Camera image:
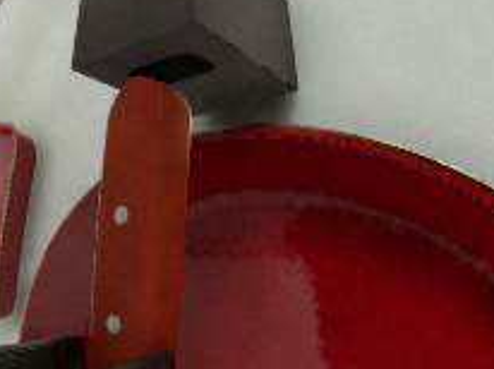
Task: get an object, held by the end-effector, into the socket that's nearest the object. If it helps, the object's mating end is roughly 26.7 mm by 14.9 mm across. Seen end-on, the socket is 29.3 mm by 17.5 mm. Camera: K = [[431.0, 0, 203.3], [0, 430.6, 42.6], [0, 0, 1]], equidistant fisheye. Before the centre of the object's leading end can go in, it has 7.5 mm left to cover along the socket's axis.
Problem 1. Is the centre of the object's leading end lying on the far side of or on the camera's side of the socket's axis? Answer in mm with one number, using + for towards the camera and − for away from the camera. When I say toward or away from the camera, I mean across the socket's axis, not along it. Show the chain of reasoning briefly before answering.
Leading end at x=151, y=85, socket at x=170, y=71
Gap along the axis ≈ 7.5 mm
Pushed straight in, it lands at x=151, y=64
Its miss has a component of 6.3 px towards the camera
Scale that way ≈ 1.23 px/mm
Offset = 6.3 / 1.23 = 5.1 mm
Answer: 5.1

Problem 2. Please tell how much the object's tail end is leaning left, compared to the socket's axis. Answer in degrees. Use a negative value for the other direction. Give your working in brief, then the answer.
Leading end at x=151, y=85
50 mm back along its center line: x=138, y=244
If it were straight, that would be at x=148, y=245
The difference has a component of 9.5 px left
At about 3.53 px/mm, that's 9.5 / 3.53 = 2.7 mm
Its tail end leans asin(2.7 / 50) = 3° that way, so its leading end points right
Answer: 3

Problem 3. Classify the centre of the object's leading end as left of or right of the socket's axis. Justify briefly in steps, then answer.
Leading end at x=151, y=85, socket at x=170, y=71
Gap along the axis ≈ 7.5 mm
Pushed straight in, it lands at x=151, y=64
Its miss has a component of 19.1 px left
Scale that way ≈ 3.0 px/mm
Offset = 19.1 / 3.0 = 6.4 mm
Answer: Left

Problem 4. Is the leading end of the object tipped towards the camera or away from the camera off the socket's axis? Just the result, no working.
Away

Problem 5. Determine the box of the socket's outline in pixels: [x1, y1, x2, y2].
[128, 53, 215, 85]

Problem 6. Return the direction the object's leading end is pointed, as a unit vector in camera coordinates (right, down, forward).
[0.03, -0.85, 0.53]

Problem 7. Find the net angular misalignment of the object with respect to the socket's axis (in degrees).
5
